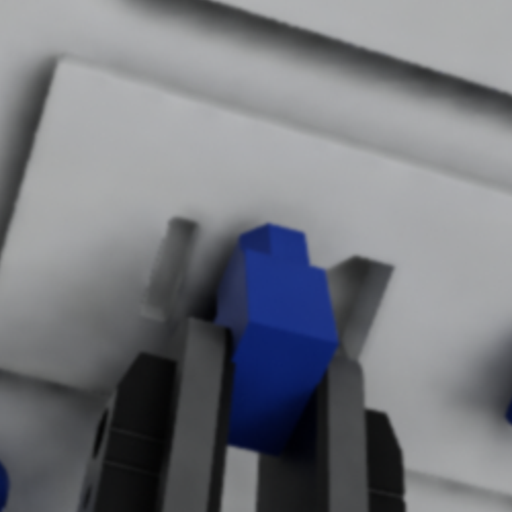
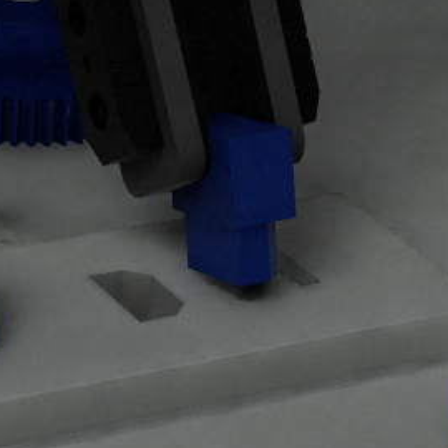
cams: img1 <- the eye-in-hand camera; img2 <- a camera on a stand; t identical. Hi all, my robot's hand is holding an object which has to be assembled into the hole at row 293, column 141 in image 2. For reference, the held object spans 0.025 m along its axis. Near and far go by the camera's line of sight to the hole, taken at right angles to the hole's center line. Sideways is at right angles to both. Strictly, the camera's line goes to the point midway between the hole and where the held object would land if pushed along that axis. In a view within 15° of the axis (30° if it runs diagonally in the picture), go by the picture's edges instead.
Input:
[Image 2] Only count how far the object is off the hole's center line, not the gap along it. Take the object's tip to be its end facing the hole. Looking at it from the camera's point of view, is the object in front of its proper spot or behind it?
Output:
behind
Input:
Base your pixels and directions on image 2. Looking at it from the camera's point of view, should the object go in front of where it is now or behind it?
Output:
front
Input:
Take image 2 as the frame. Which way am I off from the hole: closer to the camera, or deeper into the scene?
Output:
Deeper into the scene.
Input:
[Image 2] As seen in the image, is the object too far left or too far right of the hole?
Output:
Too far right
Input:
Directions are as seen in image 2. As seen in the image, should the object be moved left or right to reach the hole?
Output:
Left
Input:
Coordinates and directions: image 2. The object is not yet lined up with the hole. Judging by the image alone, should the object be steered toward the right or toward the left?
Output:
Toward the left
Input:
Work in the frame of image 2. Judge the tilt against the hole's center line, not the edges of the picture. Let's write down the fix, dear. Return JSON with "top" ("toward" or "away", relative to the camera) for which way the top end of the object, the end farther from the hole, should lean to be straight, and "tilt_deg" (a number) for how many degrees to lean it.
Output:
{"top": "toward", "tilt_deg": 11}
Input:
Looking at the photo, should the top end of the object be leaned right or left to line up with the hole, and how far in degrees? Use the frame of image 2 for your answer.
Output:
Right, 8°
